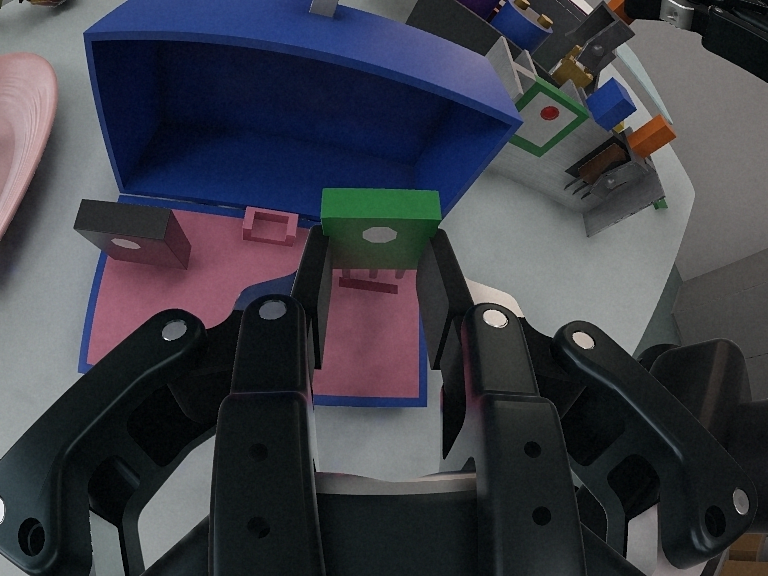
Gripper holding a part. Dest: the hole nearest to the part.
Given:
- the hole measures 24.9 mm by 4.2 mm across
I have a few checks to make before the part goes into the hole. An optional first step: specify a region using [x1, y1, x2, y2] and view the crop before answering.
[300, 130, 520, 350]
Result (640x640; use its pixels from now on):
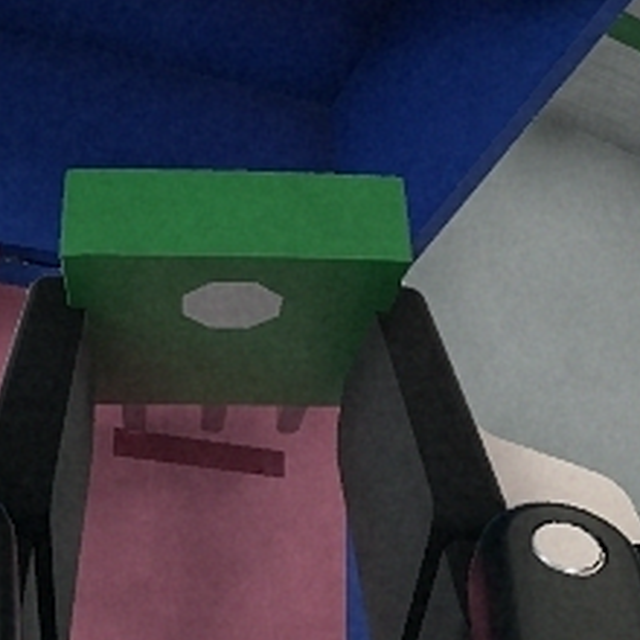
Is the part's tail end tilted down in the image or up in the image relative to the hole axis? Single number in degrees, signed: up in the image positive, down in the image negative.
1
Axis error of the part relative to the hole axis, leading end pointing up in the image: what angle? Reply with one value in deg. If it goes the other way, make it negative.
-1
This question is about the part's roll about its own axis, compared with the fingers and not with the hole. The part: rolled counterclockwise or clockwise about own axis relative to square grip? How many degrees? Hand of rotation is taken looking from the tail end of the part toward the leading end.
2° counterclockwise
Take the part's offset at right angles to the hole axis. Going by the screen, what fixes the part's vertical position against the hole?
Bring it lower
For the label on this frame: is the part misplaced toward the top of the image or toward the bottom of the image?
Top
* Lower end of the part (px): (211, 430)
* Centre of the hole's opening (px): (201, 453)
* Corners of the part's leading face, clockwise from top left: (130, 423), (290, 424), (291, 437), (130, 436)
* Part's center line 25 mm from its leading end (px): (220, 352)
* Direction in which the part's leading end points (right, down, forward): [-0.07, 0.32, 0.94]
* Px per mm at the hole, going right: 7.0
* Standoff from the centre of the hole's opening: 3 mm
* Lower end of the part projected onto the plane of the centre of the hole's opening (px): (202, 438)
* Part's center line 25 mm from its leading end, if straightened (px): (283, 362)
